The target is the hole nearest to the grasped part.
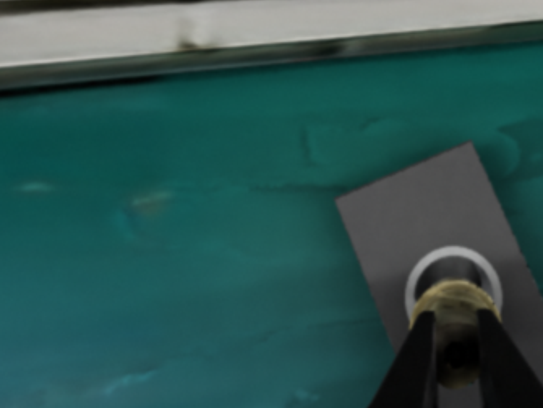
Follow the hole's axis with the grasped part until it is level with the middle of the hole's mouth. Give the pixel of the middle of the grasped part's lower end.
(454,312)
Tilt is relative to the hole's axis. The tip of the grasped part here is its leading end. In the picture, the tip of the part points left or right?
right
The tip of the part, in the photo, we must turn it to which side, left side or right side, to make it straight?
left
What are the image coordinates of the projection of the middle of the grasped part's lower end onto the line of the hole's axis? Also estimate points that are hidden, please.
(454,298)
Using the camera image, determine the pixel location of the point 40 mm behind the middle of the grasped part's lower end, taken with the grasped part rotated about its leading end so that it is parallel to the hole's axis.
(474,353)
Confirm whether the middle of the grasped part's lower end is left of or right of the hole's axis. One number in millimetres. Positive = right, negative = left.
+0.1
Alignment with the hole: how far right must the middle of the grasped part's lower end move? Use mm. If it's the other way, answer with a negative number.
-0.1
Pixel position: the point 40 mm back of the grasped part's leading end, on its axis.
(457,353)
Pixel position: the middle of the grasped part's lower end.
(455,313)
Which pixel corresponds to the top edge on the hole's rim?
(454,255)
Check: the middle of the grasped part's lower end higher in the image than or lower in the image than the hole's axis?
Lower
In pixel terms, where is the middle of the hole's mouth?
(454,297)
